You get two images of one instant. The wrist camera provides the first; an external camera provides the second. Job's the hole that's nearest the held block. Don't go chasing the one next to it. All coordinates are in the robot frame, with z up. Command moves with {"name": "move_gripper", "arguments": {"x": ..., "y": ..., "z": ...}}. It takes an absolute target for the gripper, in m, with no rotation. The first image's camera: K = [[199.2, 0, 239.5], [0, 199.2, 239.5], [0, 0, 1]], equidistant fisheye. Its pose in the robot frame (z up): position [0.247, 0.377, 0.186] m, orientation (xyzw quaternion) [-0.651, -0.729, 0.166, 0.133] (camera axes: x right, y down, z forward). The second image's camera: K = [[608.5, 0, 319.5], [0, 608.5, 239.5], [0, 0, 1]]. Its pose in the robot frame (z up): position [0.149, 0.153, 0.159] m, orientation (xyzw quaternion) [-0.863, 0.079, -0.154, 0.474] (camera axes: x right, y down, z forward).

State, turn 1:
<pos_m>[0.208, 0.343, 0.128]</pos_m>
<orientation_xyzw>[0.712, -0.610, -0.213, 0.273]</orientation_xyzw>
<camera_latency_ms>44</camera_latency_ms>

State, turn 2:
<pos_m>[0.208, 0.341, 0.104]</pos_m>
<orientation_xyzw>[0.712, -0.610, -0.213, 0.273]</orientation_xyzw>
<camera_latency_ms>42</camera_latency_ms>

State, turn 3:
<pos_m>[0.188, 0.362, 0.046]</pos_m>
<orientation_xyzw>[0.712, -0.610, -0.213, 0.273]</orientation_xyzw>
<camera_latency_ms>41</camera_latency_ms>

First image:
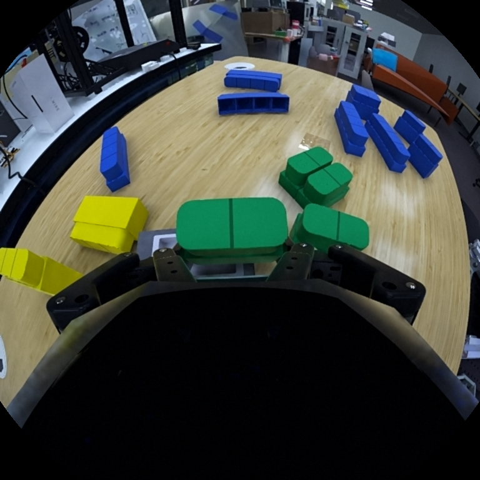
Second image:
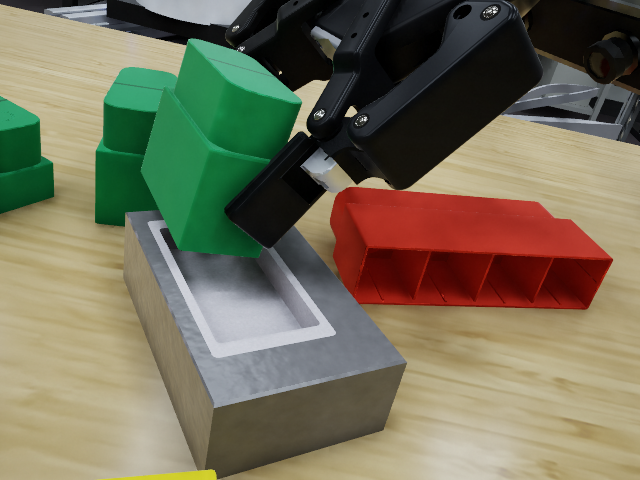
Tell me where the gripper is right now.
[0.188, 0.362, 0.046]
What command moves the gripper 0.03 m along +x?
{"name": "move_gripper", "arguments": {"x": 0.218, "y": 0.362, "z": 0.046}}
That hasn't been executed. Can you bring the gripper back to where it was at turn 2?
{"name": "move_gripper", "arguments": {"x": 0.208, "y": 0.341, "z": 0.104}}
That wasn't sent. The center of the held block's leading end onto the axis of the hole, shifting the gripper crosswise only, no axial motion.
{"name": "move_gripper", "arguments": {"x": 0.198, "y": 0.329, "z": 0.046}}
